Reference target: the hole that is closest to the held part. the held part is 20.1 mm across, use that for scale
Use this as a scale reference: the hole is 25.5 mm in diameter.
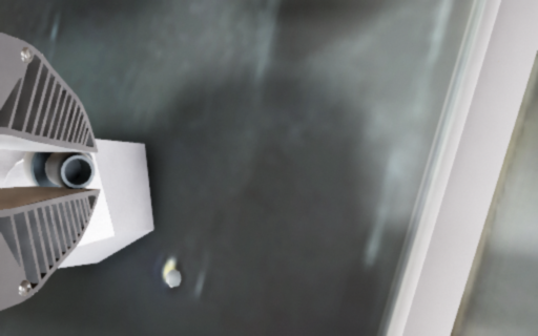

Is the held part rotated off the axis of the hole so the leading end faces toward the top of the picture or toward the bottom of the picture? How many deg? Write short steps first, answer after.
Leading end at [53, 164]
30 mm back along its center line: [77, 171]
If it were straight, that would be at [66, 157]
The difference has a component of 14.0 px toward the bottom of the picture
At about 3.33 px/mm, that's 14.0 / 3.33 = 4.2 mm
Its rear end leans asin(4.2 / 30) = 8° that way, so its leading end points toward the top of the picture
=> 8 degrees up
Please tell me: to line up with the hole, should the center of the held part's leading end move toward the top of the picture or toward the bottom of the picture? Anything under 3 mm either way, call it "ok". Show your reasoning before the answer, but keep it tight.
Leading end at [53, 164], hole at [43, 190]
Gap along the axis ≈ 4.2 mm
Pushed straight in, it lands at [52, 165]
Its miss has a component of 25.1 px toward the top of the picture
Scale that way ≈ 2.87 px/mm
Offset = 25.1 / 2.87 = 8.7 mm
=> Down
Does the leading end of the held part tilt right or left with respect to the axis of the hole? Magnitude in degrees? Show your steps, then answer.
Leading end at [53, 164]
30 mm back along its center line: [77, 171]
If it were straight, that would be at [66, 157]
The difference has a component of 11.6 px right
At about 3.49 px/mm, that's 11.6 / 3.49 = 3.3 mm
Its rear end leans asin(3.3 / 30) = 6° that way, so its leading end points left
=> 6 degrees left
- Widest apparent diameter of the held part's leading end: 62 px
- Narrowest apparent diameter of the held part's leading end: 59 px
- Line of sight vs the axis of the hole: 6 degrees
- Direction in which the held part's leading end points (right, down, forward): [-0.54, -0.07, 0.84]
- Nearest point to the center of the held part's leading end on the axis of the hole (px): [44, 190]
